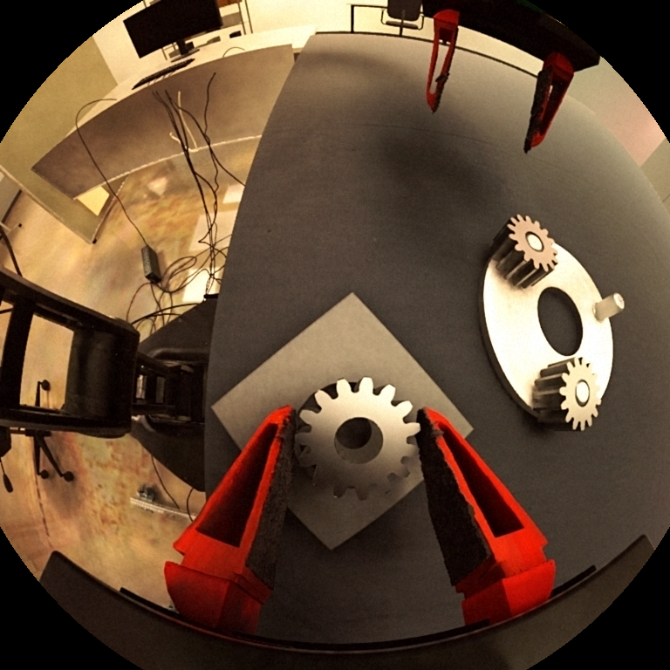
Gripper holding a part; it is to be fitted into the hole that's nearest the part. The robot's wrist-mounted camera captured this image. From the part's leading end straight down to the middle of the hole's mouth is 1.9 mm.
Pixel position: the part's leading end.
(353, 431)
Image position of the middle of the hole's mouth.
(347, 436)
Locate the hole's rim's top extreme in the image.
(347, 381)
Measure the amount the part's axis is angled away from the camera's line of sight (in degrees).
8.2
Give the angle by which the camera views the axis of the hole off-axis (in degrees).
6.6
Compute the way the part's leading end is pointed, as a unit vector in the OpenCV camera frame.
[0.00, 0.24, 0.97]
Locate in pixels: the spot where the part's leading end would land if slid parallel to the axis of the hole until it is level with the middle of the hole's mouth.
(353, 430)
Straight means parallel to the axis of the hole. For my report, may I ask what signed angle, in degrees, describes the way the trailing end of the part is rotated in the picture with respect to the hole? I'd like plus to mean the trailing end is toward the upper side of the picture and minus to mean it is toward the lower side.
-1.8°
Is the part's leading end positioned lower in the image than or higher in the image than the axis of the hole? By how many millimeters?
2.4 mm higher
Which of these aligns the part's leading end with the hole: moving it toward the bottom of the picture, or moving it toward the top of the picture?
down
